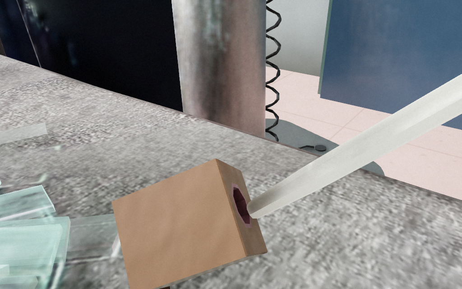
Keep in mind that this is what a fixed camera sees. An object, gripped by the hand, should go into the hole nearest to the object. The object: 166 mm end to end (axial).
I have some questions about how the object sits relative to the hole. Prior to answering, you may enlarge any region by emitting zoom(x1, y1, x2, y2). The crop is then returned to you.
zoom(180, 129, 340, 289)
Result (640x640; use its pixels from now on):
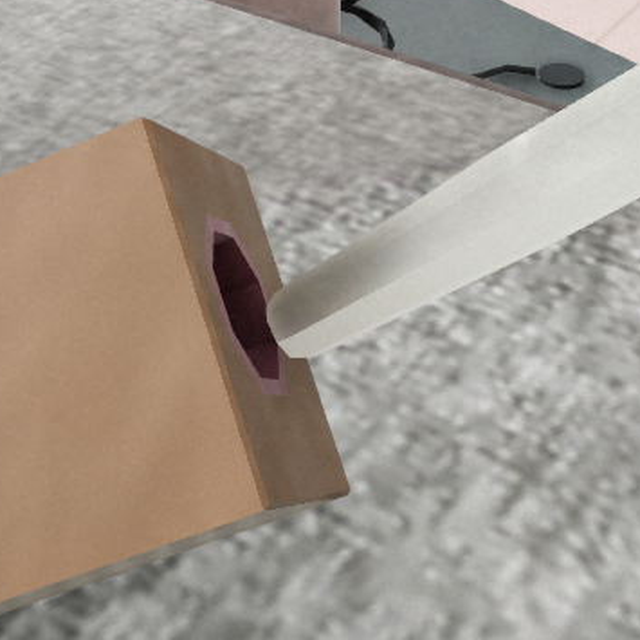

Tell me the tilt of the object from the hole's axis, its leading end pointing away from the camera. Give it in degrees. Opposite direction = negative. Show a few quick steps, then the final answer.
If it were straight, the object would be seen about 76° from end-on
It's seen about 70° from end-on
Its rear end leans 76 - 70 = 6° nearer to the camera, so its leading end points further from the camera
=> 6

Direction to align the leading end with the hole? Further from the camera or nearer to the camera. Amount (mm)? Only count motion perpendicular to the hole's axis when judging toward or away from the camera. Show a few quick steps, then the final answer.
Leading end at (282, 331), hole at (246, 305)
Gap along the axis ≈ 1.7 mm
Pushed straight in, it lands at (267, 337)
Its miss has a component of 8.5 px further from the camera
Scale that way ≈ 2.63 px/mm
Offset = 8.5 / 2.63 = 3.2 mm
=> 3.2 mm nearer

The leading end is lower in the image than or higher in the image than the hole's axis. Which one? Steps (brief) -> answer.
Leading end at (282, 331), hole at (246, 305)
Gap along the axis ≈ 1.7 mm
Pushed straight in, it lands at (267, 337)
Its miss has a component of 37.6 px toward the bottom of the picture
Scale that way ≈ 10.39 px/mm
Offset = 37.6 / 10.39 = 3.6 mm
=> Lower

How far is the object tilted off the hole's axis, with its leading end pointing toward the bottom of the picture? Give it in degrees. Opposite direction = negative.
8

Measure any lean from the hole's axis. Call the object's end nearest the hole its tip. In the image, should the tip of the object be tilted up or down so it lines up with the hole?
up

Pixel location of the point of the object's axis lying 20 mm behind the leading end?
(456, 234)

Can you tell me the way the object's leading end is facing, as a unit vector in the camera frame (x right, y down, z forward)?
[-0.80, 0.51, 0.30]

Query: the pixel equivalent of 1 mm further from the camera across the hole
2.7
